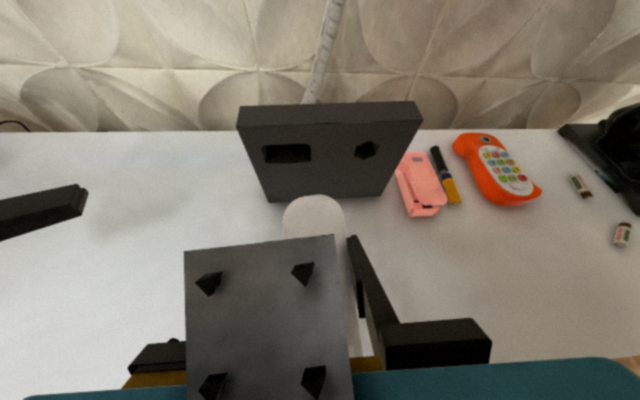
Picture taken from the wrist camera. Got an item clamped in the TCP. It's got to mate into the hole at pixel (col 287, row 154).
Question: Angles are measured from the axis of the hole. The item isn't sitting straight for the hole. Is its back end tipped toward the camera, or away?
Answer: Away

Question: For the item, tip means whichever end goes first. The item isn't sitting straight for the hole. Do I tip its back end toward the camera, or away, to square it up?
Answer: Toward

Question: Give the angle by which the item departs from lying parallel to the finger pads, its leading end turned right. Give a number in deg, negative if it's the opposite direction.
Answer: -0.4

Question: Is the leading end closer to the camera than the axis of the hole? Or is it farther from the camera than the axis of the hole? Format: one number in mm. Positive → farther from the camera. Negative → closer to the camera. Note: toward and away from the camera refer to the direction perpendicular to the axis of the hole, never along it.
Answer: -19.6

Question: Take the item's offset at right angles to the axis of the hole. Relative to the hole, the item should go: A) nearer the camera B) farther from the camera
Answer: B

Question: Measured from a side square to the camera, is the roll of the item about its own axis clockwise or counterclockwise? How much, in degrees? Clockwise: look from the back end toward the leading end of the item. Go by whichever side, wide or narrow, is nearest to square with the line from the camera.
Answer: 8.0° counterclockwise

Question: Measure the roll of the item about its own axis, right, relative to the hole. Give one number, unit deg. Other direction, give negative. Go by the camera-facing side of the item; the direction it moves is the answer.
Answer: -9.8
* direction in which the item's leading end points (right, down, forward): [-0.11, -0.96, 0.25]
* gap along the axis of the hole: 60.8 mm

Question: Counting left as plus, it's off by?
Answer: -19.1 mm
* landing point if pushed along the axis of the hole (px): [307, 138]

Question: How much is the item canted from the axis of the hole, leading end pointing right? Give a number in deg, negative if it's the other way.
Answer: -3.1

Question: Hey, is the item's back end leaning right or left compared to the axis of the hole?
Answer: right
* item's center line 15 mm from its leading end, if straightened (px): [313, 216]
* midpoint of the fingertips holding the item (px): [317, 255]
